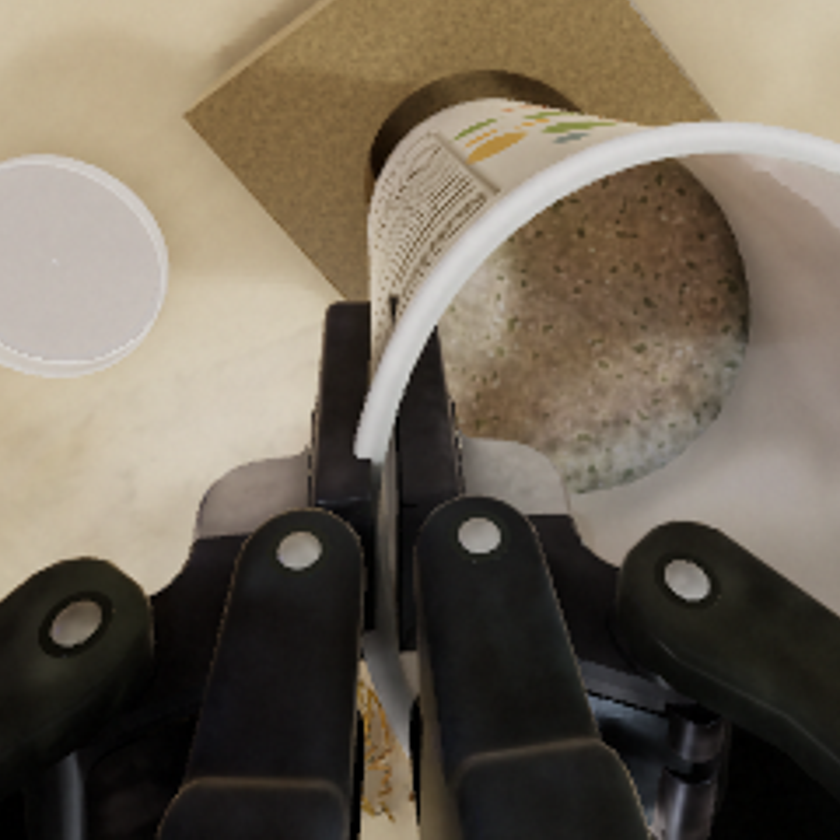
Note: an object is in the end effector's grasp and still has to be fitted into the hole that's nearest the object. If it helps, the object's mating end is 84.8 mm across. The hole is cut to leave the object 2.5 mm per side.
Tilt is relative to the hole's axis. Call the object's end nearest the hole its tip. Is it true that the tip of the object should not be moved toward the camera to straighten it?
No
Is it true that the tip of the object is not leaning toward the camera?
Yes
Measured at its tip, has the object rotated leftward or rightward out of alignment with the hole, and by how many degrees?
Leftward, 7.2°
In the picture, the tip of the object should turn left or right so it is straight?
right
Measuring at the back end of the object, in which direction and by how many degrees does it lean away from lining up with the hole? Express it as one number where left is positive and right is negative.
-7.2°
